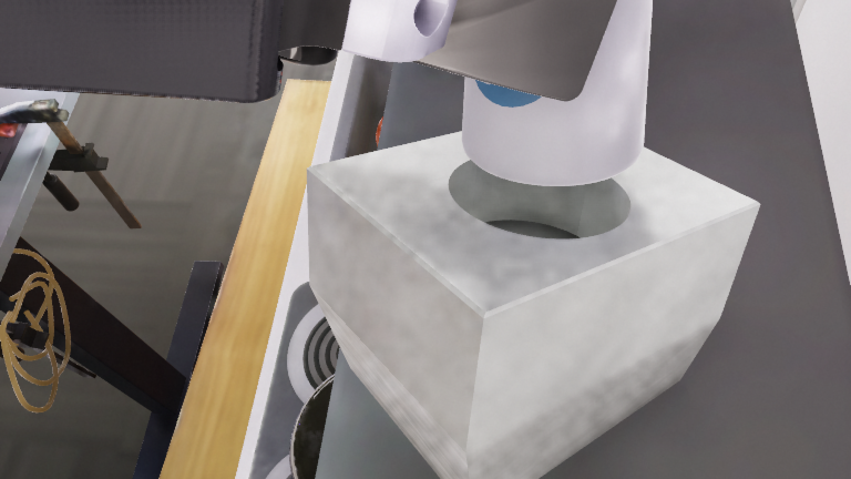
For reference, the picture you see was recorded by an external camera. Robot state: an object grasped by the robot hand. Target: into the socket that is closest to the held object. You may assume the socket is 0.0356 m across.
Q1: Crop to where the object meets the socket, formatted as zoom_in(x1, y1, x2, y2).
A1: zoom_in(350, 0, 750, 400)
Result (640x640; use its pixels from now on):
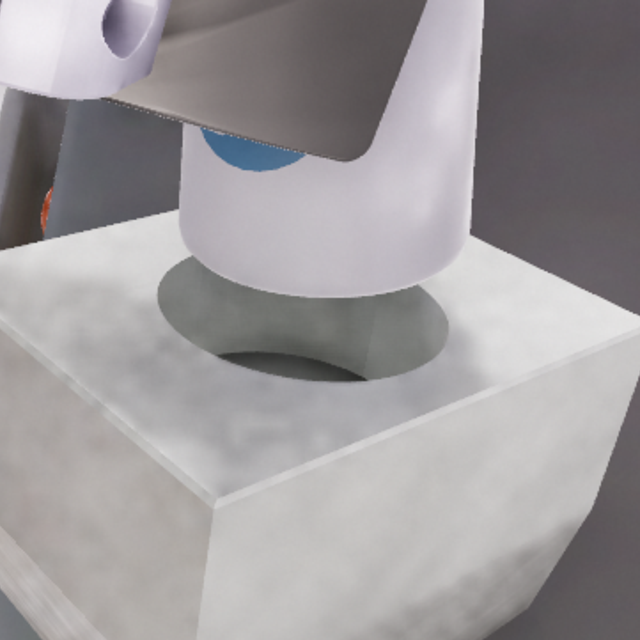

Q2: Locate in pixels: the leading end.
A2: (320, 242)

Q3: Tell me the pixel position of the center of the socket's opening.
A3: (301, 305)

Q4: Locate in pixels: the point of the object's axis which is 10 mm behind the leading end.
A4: (324, 165)

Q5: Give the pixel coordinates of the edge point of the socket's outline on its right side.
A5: (449, 328)

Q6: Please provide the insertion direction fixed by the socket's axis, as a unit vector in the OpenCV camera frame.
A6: [-0.06, 0.85, 0.53]

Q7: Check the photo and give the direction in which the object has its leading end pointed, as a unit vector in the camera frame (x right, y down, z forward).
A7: [0.04, 0.86, 0.51]

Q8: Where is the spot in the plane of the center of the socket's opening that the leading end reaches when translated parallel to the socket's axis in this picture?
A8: (312, 287)

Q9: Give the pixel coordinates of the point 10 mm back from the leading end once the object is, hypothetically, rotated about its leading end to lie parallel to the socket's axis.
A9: (333, 165)

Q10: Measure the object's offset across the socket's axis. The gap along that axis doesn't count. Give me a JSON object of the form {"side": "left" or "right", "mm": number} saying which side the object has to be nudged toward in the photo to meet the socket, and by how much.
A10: {"side": "left", "mm": 0.9}

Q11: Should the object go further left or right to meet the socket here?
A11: left

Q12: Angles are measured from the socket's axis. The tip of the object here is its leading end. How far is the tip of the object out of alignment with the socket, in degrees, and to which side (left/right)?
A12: 6 degrees, right

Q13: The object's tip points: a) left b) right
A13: b

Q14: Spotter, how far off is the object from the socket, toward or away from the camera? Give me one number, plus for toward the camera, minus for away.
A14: -5.3 mm

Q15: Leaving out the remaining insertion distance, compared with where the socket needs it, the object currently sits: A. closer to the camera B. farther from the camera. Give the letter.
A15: B

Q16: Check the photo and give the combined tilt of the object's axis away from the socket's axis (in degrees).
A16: 6
